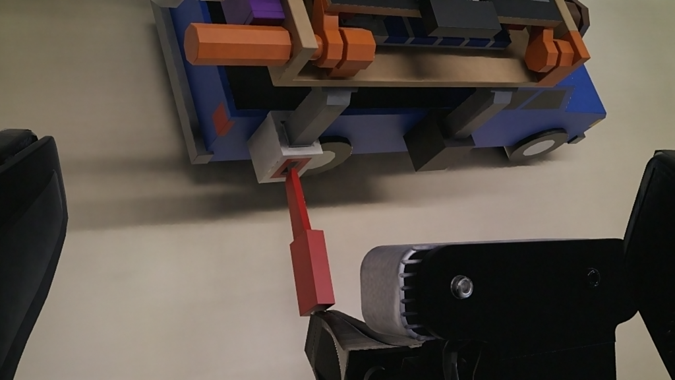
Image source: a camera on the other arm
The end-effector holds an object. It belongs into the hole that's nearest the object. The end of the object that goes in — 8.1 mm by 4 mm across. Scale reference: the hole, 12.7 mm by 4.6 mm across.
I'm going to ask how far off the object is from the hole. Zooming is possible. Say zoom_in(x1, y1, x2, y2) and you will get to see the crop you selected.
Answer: zoom_in(240, 140, 340, 240)
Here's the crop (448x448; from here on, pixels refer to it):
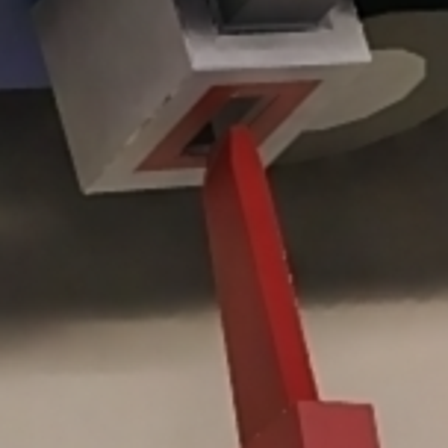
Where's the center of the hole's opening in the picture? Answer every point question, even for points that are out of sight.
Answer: (227, 125)
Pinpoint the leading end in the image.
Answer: (227, 136)
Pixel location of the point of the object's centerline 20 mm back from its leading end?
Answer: (252, 304)
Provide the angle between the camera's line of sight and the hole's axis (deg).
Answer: 68
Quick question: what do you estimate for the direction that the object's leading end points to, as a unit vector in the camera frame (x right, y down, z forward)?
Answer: [-0.16, -0.90, 0.41]
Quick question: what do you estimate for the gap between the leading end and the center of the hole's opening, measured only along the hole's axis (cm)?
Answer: 0.1
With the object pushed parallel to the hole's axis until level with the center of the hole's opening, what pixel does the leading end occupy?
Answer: (224, 126)
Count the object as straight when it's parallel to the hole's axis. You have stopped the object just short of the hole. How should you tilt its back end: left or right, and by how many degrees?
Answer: Right, 6°
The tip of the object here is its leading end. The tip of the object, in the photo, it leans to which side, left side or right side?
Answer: right
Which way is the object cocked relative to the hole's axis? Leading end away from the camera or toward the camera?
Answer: away
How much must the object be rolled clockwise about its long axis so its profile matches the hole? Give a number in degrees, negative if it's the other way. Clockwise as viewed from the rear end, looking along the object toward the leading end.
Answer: 0
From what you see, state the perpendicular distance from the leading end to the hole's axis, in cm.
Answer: 0.0
